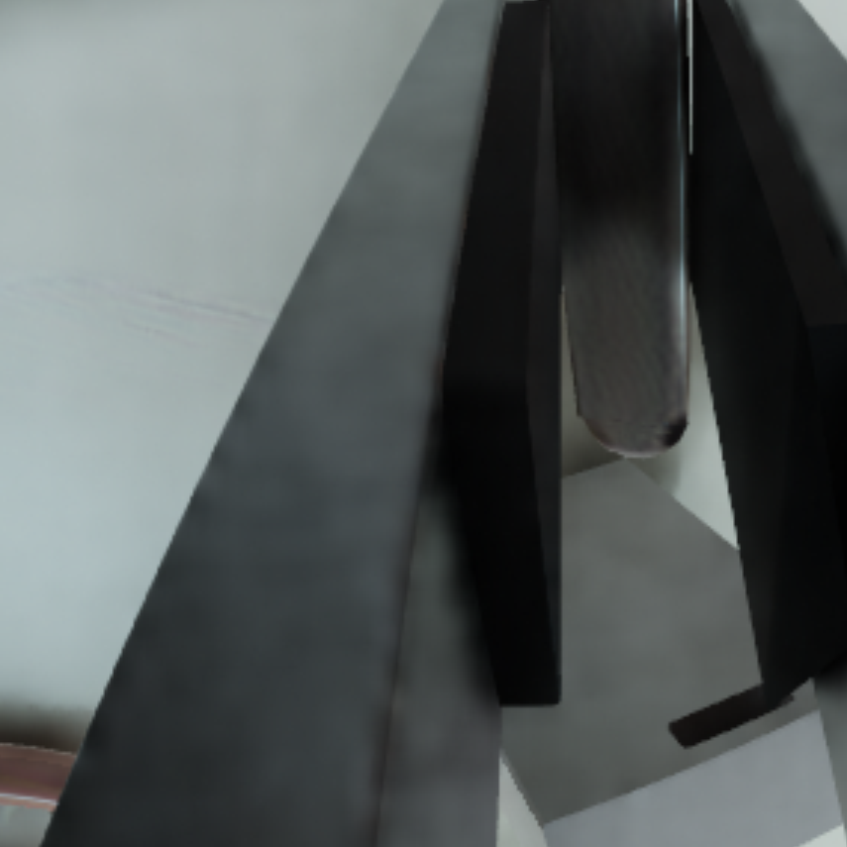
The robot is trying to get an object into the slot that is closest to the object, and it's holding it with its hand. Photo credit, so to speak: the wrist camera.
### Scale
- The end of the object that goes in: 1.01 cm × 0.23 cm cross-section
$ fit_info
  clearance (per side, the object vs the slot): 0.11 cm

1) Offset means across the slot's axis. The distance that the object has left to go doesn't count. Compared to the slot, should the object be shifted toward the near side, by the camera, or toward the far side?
Toward the near side, 3.0 mm.

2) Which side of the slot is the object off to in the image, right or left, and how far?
Left, 4.9 mm

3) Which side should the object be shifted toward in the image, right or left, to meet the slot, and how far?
Right, 4.9 mm

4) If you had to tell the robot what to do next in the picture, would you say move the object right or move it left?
I'd say move it right.

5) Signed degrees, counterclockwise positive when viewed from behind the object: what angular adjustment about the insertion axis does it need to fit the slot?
+37

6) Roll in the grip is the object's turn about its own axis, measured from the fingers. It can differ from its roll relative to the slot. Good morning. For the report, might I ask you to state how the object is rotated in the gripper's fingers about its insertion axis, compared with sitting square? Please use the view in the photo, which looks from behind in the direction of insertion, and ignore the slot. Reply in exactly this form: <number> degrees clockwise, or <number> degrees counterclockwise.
14 degrees clockwise

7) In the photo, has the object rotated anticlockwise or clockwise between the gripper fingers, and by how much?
It has rotated 14° clockwise between the fingers.

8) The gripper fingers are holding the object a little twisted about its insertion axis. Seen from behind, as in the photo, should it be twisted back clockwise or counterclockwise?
Counterclockwise

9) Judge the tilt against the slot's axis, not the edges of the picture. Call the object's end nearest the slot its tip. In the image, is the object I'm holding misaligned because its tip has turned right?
No

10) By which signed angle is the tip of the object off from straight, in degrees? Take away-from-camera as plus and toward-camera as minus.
+9°
